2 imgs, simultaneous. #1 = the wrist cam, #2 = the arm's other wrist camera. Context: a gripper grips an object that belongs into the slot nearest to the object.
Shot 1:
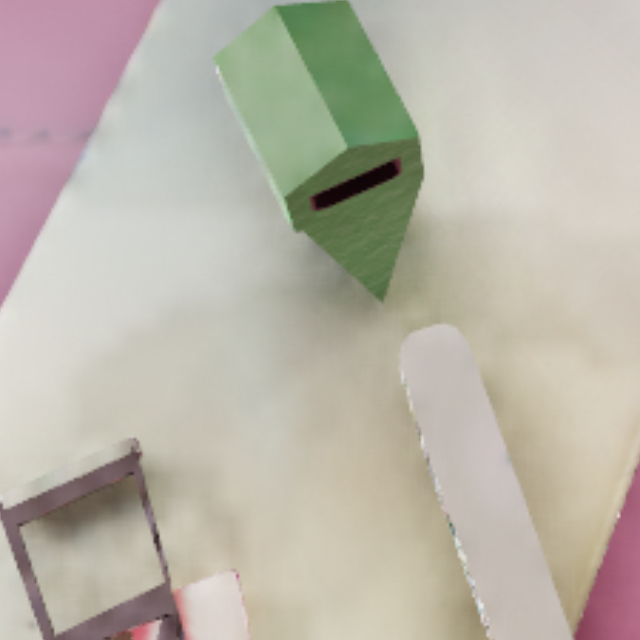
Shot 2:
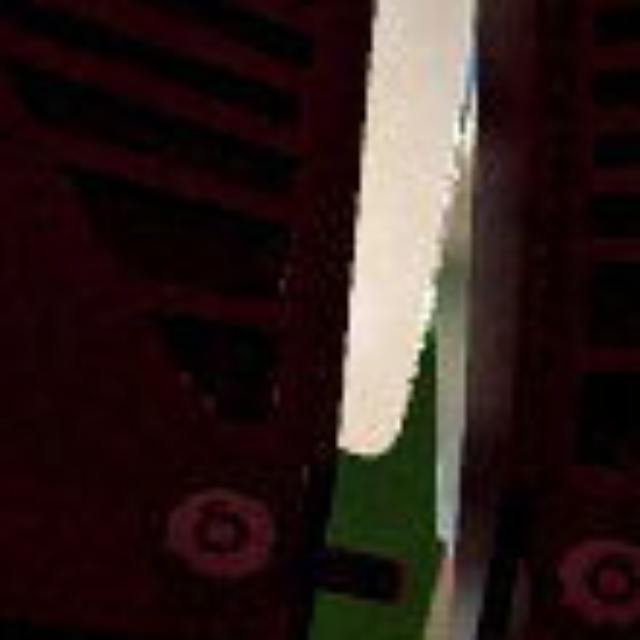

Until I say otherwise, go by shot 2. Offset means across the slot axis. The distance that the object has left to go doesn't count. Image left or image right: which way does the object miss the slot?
Image right
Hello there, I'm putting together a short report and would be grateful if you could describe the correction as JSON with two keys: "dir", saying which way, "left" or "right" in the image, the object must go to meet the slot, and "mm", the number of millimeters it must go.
{"dir": "left", "mm": 1.0}
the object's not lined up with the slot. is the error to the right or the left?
to the right
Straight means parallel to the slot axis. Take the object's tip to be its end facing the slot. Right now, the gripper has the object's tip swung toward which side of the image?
Left
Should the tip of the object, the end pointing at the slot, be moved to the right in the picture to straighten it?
Yes
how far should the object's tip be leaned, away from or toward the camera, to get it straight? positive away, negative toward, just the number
+4°
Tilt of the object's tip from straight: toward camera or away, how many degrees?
Toward, 4°
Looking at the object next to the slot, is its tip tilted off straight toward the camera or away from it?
Its tip is tilted off toward the camera.
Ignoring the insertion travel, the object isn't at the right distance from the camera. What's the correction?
Bring it closer to the camera.
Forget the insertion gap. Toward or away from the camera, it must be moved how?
Toward the camera
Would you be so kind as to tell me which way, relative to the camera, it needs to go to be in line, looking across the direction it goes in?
Toward the camera
